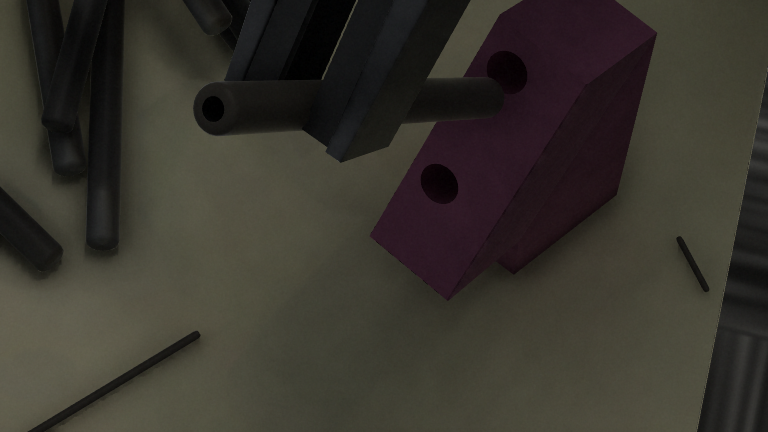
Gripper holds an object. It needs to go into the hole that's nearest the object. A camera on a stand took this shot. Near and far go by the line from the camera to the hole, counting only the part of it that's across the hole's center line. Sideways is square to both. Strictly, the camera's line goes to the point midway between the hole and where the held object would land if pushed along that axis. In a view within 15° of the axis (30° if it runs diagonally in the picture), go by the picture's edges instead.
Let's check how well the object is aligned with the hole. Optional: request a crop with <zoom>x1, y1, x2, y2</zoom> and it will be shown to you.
<zoom>400, 40, 560, 200</zoom>
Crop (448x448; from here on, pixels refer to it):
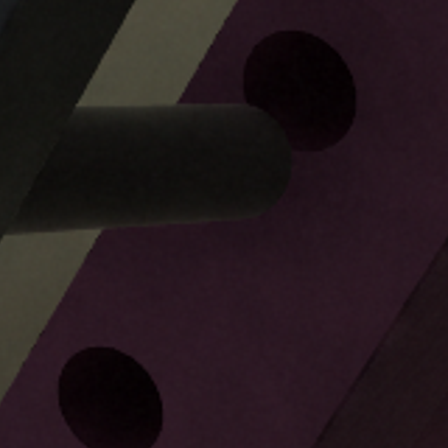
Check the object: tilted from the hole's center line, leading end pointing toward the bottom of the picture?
yes
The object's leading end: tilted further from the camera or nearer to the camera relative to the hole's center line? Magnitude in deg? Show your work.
Leading end at [245, 161]
30 mm back along its center line: [112, 166]
If it were straight, that would be at [90, 267]
The difference has a component of 64.9 px nearer to the camera
At about 8.96 px/mm, that's 64.9 / 8.96 = 7.2 mm
Its rear end leans asin(7.2 / 30) = 14° that way, so its leading end points further from the camera
So: 14° further
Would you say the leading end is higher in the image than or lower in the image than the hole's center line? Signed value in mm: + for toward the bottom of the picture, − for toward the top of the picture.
2.7
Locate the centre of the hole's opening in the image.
[299, 91]
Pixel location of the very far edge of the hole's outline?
[255, 121]
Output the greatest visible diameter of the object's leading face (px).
115
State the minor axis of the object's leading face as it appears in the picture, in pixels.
105
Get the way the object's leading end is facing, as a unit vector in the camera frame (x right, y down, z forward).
[0.45, -0.07, 0.89]
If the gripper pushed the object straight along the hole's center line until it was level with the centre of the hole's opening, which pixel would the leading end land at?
[318, 111]
